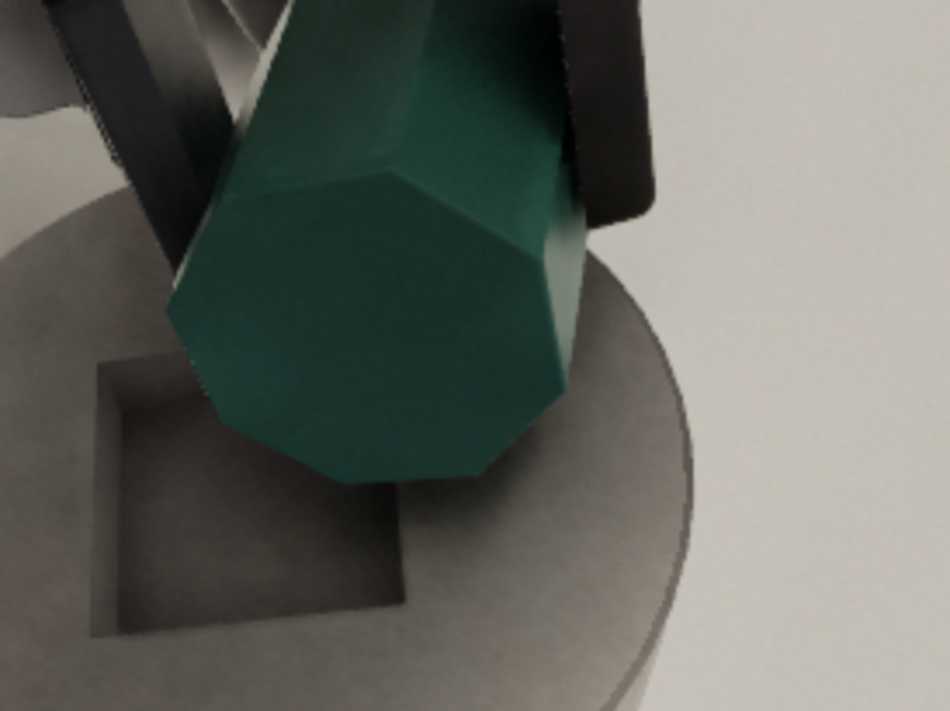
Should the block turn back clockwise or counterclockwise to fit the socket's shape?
counterclockwise
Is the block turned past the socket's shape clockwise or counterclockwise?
clockwise
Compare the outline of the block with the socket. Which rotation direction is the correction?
Counterclockwise
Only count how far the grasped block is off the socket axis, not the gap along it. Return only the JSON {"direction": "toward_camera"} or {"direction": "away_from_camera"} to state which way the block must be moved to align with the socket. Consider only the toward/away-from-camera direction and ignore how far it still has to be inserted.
{"direction": "toward_camera"}
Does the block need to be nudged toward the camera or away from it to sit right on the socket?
Toward it
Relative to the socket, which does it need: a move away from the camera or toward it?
toward
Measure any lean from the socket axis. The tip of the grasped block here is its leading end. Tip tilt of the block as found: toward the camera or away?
As found, the tip is tilted 12° toward the camera.
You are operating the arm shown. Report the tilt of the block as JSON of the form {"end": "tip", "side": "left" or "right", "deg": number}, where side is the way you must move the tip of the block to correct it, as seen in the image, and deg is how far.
{"end": "tip", "side": "left", "deg": 8}
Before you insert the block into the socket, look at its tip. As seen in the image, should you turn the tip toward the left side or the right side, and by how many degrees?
The left side, 8 degrees
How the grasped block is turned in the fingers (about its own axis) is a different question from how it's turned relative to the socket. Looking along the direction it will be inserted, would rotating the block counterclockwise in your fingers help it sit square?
Yes
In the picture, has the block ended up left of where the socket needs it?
No
